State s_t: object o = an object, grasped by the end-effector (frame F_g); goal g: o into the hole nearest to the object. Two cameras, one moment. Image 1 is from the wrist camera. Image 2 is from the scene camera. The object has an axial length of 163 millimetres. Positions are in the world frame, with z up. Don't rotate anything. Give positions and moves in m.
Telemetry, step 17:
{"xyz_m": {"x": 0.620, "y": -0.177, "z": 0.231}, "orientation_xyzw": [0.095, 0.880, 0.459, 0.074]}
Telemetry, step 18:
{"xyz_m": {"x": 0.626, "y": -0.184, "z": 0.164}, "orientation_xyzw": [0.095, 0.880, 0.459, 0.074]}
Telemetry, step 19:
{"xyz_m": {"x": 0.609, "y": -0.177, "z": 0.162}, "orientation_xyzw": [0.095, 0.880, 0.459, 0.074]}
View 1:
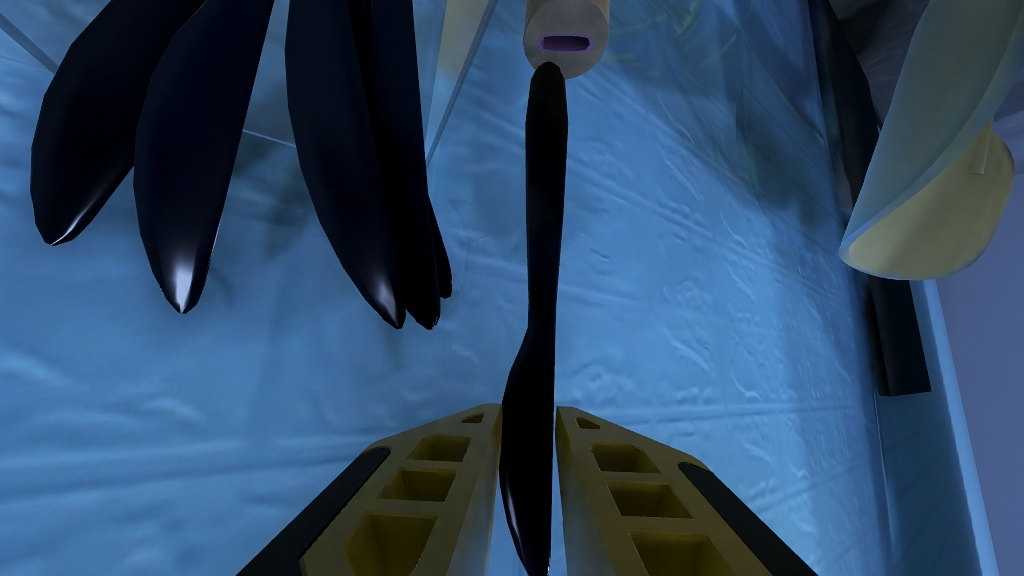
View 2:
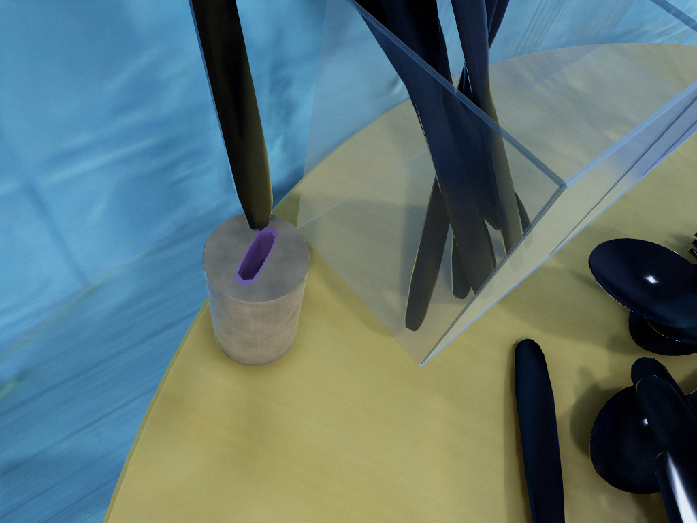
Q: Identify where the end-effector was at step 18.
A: {"x": 0.626, "y": -0.184, "z": 0.164}

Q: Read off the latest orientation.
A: [0.095, 0.880, 0.459, 0.074]

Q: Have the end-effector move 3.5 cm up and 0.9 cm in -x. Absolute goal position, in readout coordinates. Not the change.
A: {"x": 0.600, "y": -0.177, "z": 0.197}

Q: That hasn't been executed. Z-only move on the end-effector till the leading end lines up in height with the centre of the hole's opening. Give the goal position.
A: {"x": 0.609, "y": -0.177, "z": 0.154}
